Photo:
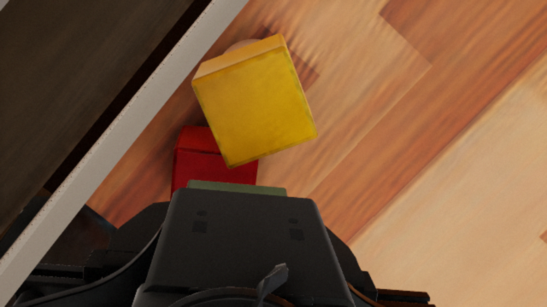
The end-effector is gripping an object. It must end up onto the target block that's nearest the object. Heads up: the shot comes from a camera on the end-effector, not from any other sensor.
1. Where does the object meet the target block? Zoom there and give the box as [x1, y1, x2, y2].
[100, 47, 360, 307]
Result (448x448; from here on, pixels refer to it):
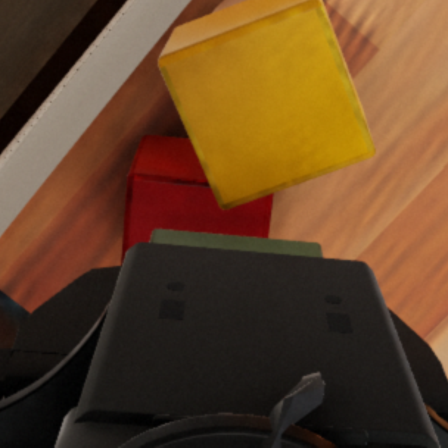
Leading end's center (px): (230, 310)
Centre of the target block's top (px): (194, 247)
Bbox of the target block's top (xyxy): [117, 173, 274, 317]
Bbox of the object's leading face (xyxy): [141, 226, 322, 389]
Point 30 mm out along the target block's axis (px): (185, 312)
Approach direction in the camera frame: [-0.04, -0.33, 0.94]
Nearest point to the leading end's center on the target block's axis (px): (183, 320)
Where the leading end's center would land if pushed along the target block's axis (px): (234, 238)

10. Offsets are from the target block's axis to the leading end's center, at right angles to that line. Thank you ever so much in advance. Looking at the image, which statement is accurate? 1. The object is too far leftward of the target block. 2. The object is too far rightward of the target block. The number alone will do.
2

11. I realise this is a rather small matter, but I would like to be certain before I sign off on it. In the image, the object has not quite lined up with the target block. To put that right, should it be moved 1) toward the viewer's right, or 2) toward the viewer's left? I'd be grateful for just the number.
2

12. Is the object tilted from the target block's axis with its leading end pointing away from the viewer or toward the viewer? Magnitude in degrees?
0°

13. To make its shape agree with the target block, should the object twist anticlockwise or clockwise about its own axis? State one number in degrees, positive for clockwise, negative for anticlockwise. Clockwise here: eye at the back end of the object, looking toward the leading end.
0

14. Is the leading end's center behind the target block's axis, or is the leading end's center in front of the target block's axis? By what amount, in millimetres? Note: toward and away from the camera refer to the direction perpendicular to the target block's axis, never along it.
In front, 3 mm

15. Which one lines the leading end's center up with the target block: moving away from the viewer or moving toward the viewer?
Away
